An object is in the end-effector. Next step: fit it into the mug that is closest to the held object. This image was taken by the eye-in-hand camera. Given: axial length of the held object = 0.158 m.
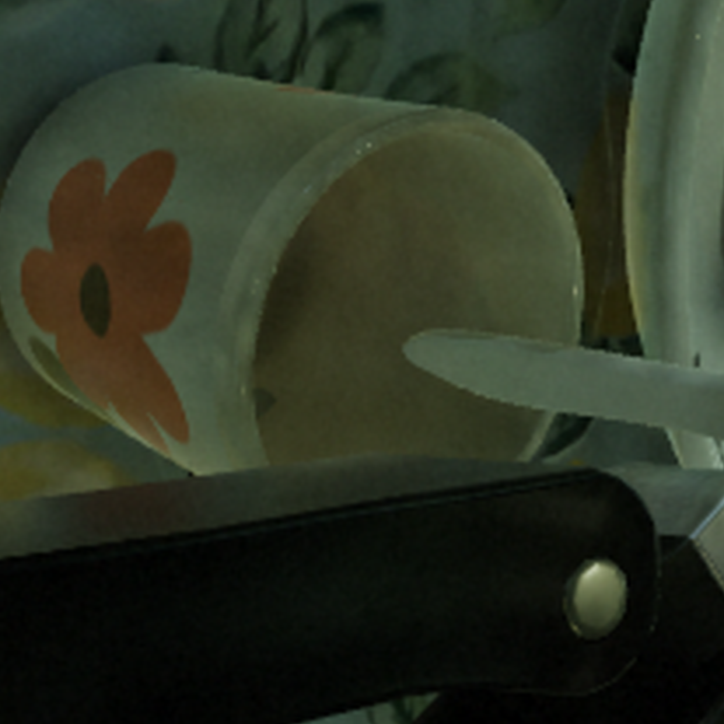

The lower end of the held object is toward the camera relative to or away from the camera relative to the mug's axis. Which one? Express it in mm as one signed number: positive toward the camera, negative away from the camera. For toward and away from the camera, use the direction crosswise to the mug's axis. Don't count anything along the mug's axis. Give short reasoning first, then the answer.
Leading end at (408, 351), mug at (426, 341)
Gap along the axis ≈ 9.7 mm
Pushed straight in, it lands at (372, 338)
Its miss has a component of 52.5 px toward the camera
Scale that way ≈ 4.15 px/mm
Offset = 52.5 / 4.15 = 12.7 mm
Answer: 12.7
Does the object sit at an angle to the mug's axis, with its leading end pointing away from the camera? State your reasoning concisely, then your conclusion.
Leading end at (408, 351)
50 mm back along its center line: (567, 377)
If it were straight, that would be at (634, 434)
The difference has a component of 68.8 px toward the camera
At about 4.62 px/mm, that's 68.8 / 4.62 = 14.9 mm
Its back end leans asin(14.9 / 50) = 17° that way, so its leading end points away from the camera
Answer: Yes
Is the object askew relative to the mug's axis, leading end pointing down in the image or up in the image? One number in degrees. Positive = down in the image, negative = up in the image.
5
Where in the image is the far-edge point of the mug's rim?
(558, 390)
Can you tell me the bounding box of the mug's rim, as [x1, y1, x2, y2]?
[253, 132, 574, 538]
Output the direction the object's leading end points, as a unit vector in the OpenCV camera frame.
[-0.37, -0.07, 0.93]
